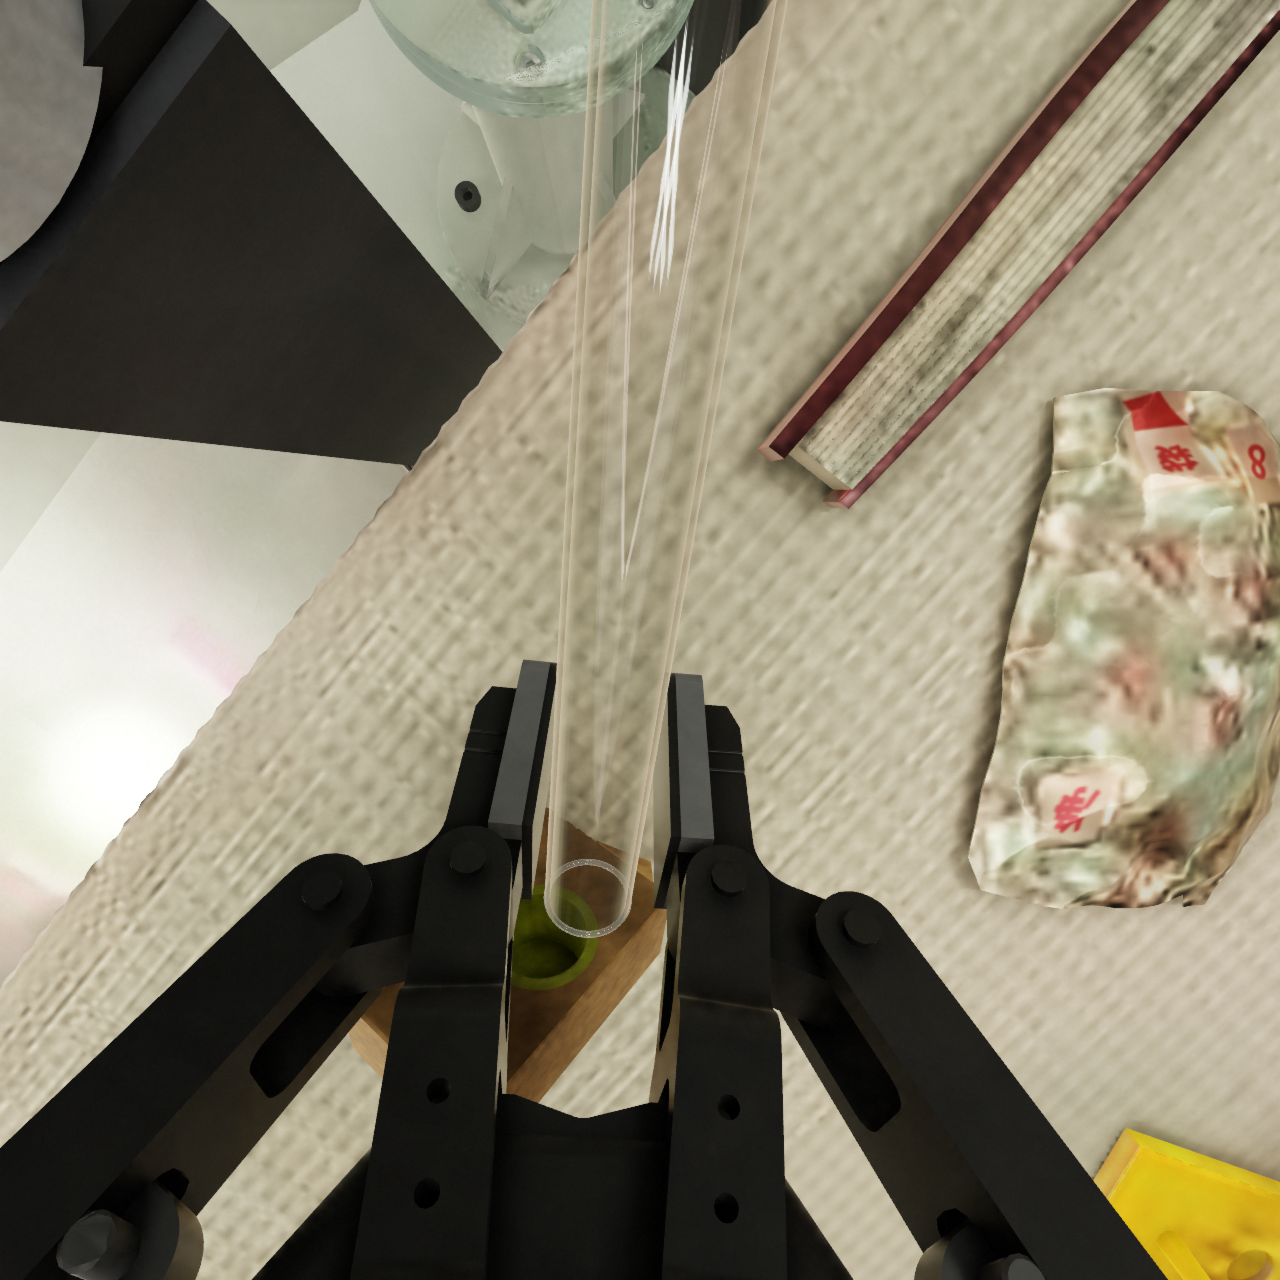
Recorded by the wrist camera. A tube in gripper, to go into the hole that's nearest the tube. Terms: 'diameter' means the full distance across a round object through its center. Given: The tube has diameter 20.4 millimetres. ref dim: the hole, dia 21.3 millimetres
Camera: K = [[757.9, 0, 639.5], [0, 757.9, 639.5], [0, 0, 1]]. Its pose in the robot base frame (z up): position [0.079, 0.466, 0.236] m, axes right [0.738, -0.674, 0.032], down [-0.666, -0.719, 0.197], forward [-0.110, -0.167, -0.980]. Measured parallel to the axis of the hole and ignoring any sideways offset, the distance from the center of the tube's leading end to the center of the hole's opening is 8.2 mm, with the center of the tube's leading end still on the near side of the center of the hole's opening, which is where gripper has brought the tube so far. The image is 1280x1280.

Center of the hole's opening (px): [541, 934]
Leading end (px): [587, 898]
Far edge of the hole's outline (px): [544, 893]
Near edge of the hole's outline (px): [538, 978]
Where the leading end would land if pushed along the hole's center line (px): [586, 917]
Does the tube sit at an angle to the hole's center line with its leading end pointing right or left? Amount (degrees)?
Left, 1°
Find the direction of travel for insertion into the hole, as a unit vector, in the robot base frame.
[-0.65, -0.61, -0.45]
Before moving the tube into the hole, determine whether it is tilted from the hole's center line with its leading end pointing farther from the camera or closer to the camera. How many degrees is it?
0°
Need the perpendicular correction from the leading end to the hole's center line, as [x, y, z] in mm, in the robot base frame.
[-8.5, 5.9, 4.3]
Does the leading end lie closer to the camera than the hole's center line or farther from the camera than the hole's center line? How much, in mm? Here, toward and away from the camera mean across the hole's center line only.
Farther, 4.4 mm
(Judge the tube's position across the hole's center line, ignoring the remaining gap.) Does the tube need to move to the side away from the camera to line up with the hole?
No
